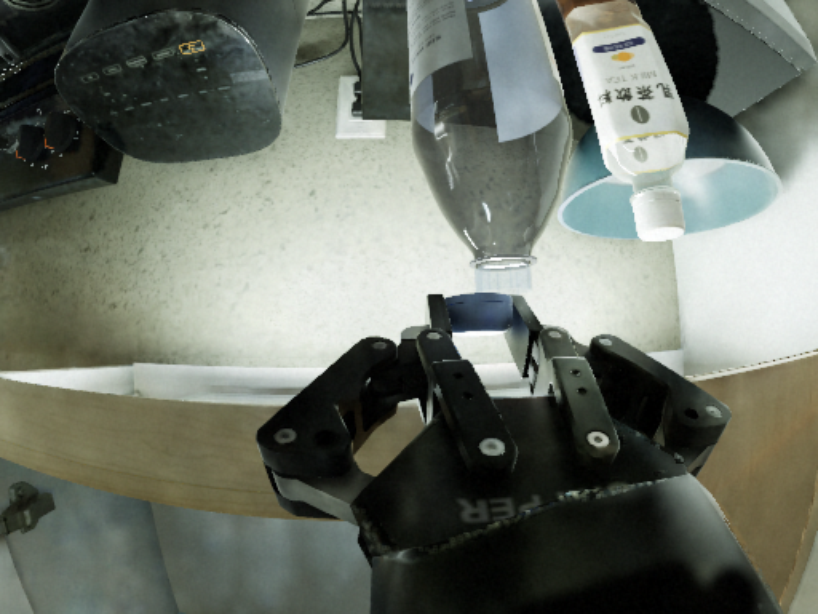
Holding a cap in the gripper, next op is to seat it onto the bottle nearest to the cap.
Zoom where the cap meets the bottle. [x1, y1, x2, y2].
[350, 230, 570, 450]
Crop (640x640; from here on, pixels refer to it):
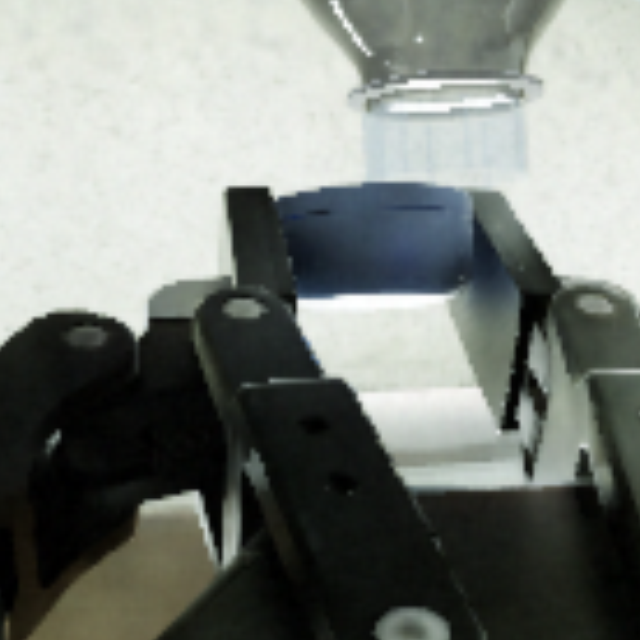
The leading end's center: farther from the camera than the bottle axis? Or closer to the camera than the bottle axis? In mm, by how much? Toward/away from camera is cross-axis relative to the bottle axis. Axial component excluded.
Hard to tell from this view: probably between 25.0 mm closer and 2.0 mm closer. I'd look again from closer, or from another side.
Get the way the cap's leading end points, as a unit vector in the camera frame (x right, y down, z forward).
[-0.02, -0.99, 0.17]
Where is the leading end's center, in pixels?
(367, 202)
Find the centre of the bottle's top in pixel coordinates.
(449, 182)
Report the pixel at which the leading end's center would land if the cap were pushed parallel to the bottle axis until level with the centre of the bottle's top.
(366, 181)
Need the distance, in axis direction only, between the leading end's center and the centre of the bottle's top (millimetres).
3.3 mm
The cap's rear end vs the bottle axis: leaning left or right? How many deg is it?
right, 1°
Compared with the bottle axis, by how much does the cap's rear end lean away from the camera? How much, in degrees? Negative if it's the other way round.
-4
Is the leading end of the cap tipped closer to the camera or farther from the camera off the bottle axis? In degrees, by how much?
farther, 4°
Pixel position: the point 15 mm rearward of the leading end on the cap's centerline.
(371, 301)
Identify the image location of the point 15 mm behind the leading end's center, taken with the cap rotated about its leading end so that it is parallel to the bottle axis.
(370, 301)
